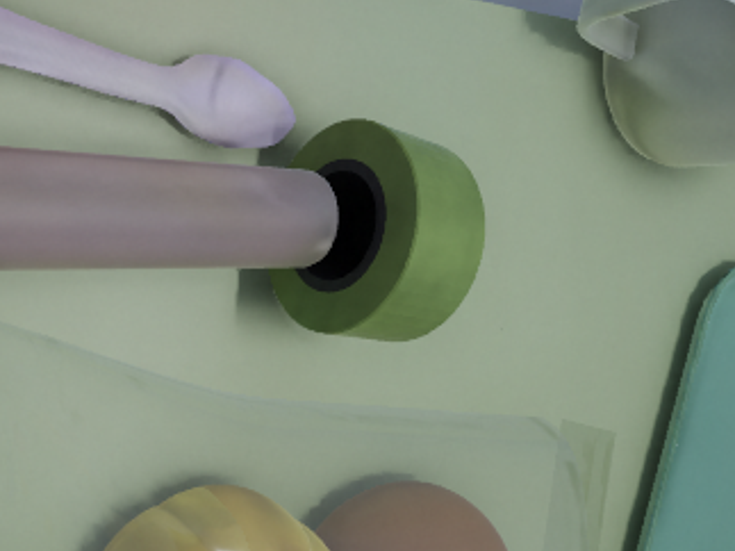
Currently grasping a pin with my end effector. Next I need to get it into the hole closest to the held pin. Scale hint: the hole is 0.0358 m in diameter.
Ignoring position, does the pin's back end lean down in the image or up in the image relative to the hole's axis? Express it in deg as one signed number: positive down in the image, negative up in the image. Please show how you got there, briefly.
Leading end at [308, 219]
50 mm back along its center line: [169, 214]
If it were straight, that would be at [174, 186]
The difference has a component of 27.7 px down in the image
At about 3.64 px/mm, that's 27.7 / 3.64 = 7.6 mm
Its back end leans asin(7.6 / 50) = 9° that way, so its leading end points up in the image
Answer: +9
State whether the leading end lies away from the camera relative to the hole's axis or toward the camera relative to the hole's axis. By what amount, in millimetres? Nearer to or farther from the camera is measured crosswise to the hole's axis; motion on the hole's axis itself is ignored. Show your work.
Leading end at [308, 219], hole at [334, 225]
Gap along the axis ≈ 8.4 mm
Pushed straight in, it lands at [328, 223]
Its miss has a component of 6.0 px away from the camera
Scale that way ≈ 2.13 px/mm
Offset = 6.0 / 2.13 = 2.8 mm
Answer: 2.8 mm away
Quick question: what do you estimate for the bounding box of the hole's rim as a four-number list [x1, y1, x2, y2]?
[296, 170, 376, 280]
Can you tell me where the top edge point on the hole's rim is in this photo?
[347, 169]
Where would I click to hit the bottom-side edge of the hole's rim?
[320, 280]
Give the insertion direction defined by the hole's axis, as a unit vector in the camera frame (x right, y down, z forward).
[0.78, 0.13, 0.61]
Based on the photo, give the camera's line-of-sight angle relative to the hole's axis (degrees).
47
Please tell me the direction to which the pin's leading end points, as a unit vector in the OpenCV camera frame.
[0.81, -0.01, 0.59]
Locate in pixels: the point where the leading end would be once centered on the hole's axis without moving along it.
[314, 220]
